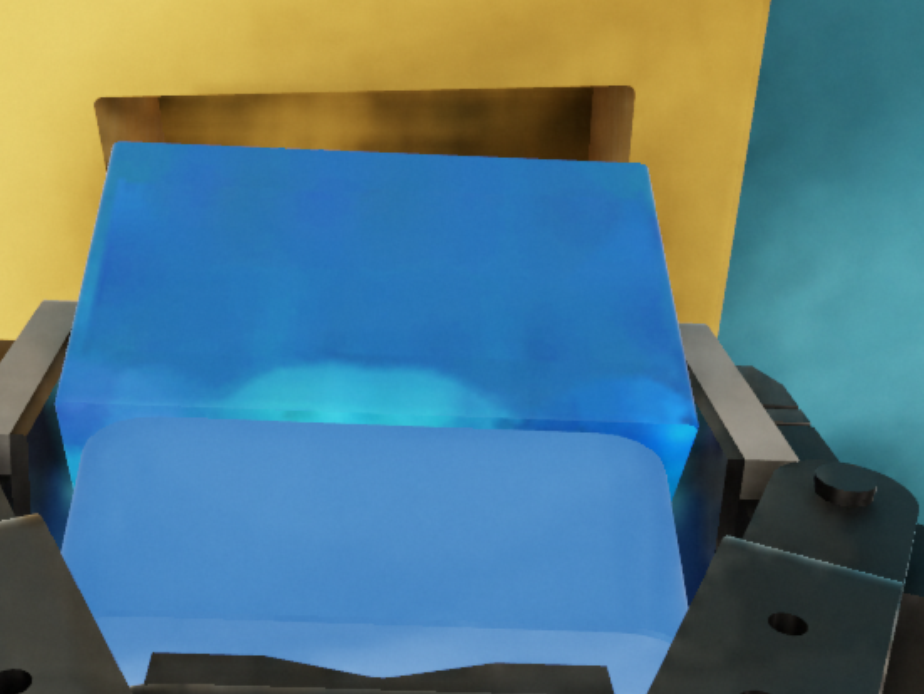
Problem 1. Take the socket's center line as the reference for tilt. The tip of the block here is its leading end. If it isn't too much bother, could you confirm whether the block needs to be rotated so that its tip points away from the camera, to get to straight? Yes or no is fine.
Yes
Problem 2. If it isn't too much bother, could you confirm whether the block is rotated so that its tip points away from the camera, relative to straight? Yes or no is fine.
No
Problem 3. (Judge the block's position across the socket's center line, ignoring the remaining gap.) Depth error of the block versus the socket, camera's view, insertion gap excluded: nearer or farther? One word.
nearer
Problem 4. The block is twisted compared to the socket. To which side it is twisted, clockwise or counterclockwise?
Clockwise
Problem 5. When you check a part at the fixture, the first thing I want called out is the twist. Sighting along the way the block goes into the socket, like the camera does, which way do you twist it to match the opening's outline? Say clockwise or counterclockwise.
counterclockwise
